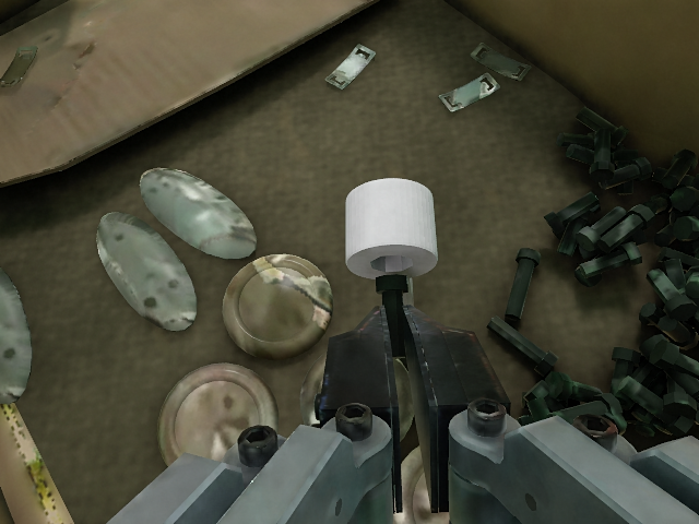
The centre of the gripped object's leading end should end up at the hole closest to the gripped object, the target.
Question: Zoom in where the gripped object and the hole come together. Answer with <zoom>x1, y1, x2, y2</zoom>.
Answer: <zoom>300, 220, 480, 400</zoom>
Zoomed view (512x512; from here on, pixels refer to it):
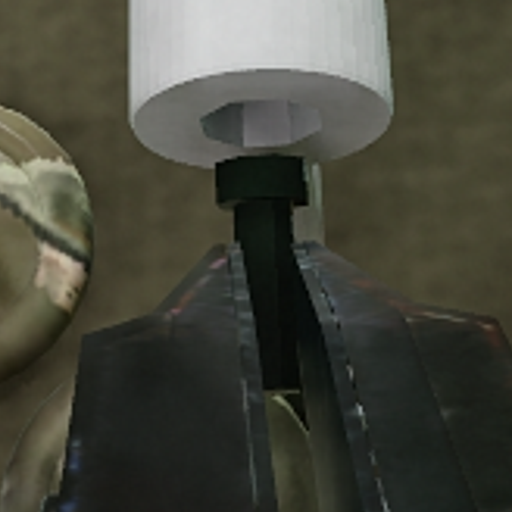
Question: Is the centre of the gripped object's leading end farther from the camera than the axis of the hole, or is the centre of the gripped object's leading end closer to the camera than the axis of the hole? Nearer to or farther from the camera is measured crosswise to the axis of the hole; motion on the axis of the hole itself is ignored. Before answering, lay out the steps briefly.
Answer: Leading end at [260, 163], hole at [260, 124]
Gap along the axis ≈ 3.0 mm
Pushed straight in, it lands at [259, 134]
Its miss has a component of 10.5 px farther from the camera
Scale that way ≈ 4.06 px/mm
Offset = 10.5 / 4.06 = 2.6 mm
So: Farther
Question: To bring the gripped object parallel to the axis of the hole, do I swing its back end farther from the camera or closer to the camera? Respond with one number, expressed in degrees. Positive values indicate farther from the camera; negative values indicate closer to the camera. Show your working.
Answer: If it were straight, the gripped object would be seen about 68° from end-on
It's seen about 79° from end-on
Its back end leans 79 - 68 = 11° farther from the camera, so its leading end points closer to the camera
So: -11
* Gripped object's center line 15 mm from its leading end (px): [269, 320]
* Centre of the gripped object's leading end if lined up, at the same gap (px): [262, 153]
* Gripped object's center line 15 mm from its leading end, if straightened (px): [267, 315]
